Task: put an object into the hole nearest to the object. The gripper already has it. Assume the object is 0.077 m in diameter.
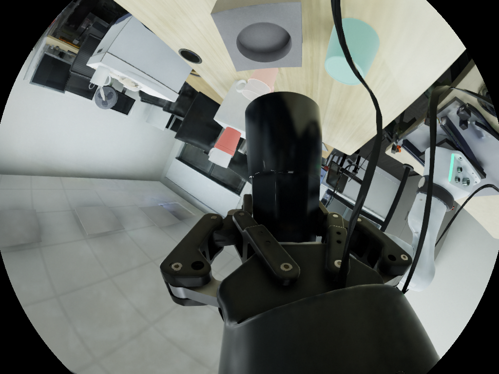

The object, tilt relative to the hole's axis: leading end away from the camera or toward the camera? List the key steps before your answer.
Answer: If it were straight, the object would be seen about 60° from end-on
It's seen about 56° from end-on
Its tail end leans 60 - 56 = 4° toward the camera, so its leading end points away from the camera
Answer: Away

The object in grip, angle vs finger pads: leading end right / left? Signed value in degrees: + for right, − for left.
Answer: -1

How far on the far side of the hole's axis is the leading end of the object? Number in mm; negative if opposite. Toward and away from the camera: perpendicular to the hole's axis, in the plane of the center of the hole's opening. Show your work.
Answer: Leading end at [283, 115], hole at [264, 43]
Gap along the axis ≈ 130.4 mm
Pushed straight in, it lands at [278, 40]
Its miss has a component of 3.1 px toward the camera
Scale that way ≈ 0.52 px/mm
Offset = 3.1 / 0.52 = 6.0 mm
Answer: -6.0

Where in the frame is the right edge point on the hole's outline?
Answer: [292, 44]

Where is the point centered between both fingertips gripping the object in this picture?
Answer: [280, 202]

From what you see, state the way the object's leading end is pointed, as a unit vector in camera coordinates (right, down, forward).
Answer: [0.04, -0.98, 0.18]
